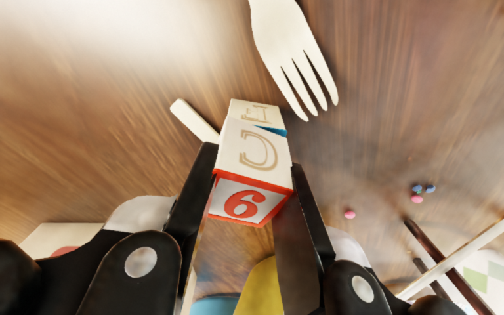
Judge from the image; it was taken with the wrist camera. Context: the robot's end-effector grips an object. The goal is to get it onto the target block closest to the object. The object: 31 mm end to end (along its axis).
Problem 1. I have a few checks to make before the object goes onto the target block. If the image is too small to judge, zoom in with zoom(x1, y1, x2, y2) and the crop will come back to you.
zoom(180, 70, 350, 240)
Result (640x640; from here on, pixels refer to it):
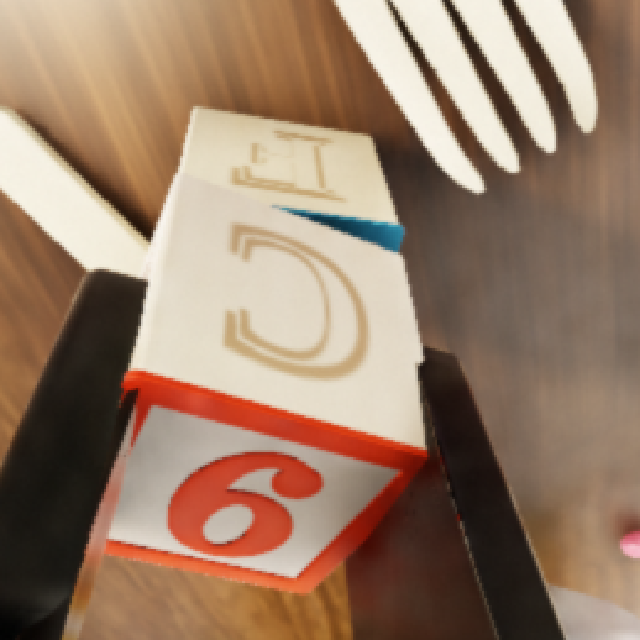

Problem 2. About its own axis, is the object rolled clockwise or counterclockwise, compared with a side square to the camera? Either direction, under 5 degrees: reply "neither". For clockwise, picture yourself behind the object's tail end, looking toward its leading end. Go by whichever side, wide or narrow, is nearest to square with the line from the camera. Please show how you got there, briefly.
Across its leading end, its midline runs from (142, 264) to (349, 333)
Square to the camera, that would run from (139, 289) to (359, 311)
So it's rolled about 17° clockwise
So: Clockwise

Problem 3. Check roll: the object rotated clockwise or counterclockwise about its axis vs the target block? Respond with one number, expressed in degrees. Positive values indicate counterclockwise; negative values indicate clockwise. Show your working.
Across its leading end, its midline runs from (142, 264) to (349, 333)
Matched to the target block, that would run from (139, 283) to (357, 317)
So it's rolled about 13° clockwise
So: -13

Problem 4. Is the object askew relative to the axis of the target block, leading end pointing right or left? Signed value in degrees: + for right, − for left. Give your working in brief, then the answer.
Leading end at (249, 300)
30 mm back along its center line: (230, 503)
If it were straight, that would be at (243, 480)
The difference has a component of 13.2 px left
At about 10.54 px/mm, that's 13.2 / 10.54 = 1.3 mm
Its tail end leans asin(1.3 / 30) = 2° that way, so its leading end points right
So: 2

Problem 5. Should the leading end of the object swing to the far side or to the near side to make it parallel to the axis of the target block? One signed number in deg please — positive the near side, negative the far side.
-7

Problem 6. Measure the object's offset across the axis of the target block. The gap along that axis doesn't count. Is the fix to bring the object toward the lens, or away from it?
Away from the lens, 2.2 mm.

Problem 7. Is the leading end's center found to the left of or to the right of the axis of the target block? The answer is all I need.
Left

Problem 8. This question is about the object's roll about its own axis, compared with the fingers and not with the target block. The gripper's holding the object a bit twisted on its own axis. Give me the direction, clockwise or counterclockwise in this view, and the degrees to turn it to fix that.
Counterclockwise, 6°

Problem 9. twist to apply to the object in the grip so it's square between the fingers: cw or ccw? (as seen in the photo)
ccw

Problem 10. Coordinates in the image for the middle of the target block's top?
(271, 304)

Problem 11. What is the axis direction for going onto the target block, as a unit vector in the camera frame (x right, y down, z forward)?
[0.00, -0.59, 0.81]

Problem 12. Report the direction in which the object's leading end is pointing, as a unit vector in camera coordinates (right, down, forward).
[0.04, -0.69, 0.73]

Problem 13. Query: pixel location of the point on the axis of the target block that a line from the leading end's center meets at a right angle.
(271, 314)

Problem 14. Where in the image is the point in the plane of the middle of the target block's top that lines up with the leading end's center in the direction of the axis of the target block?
(250, 290)
